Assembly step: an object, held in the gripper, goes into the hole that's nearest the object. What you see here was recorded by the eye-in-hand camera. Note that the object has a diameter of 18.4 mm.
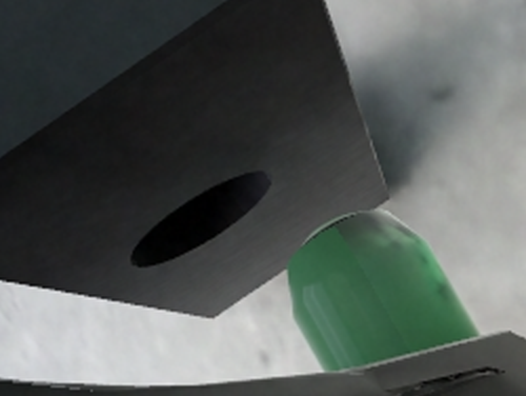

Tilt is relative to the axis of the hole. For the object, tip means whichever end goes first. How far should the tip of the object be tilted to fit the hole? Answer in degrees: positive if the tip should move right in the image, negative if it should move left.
-4°

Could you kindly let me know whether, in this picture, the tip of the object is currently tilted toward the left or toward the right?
The tip is tilted toward the right.

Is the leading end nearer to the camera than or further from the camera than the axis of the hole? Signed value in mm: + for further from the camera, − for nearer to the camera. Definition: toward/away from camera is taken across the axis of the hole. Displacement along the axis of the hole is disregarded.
-0.8

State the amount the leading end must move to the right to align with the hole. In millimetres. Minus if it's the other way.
-12.2

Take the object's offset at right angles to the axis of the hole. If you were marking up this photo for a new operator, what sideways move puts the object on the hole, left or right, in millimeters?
Left, 12.2 mm

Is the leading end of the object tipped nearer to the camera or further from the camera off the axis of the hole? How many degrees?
Further, 6°
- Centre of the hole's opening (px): (203, 220)
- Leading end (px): (330, 228)
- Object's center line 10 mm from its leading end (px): (370, 299)
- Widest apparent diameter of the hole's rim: 166 px
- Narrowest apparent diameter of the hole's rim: 45 px
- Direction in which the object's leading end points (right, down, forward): [-0.49, -0.86, 0.16]
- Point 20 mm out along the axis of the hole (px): (293, 357)
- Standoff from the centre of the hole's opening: 9.5 mm
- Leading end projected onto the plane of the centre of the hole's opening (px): (286, 163)
